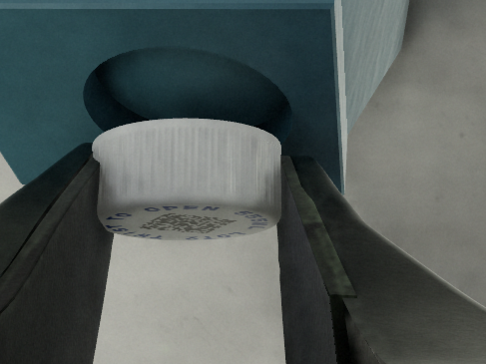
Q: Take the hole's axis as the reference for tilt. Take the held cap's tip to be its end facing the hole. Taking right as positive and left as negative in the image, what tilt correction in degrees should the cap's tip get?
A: 9°
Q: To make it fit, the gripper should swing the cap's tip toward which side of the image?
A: Right
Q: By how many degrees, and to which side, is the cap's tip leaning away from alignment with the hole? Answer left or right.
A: 9 degrees, left
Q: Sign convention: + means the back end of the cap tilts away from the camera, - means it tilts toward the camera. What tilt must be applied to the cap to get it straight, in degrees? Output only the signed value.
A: -14
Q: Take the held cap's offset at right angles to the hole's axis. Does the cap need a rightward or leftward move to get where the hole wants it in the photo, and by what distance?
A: Leftward, 1 mm
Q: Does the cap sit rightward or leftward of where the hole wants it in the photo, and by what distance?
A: Rightward, 1 mm
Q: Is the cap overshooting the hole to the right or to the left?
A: right
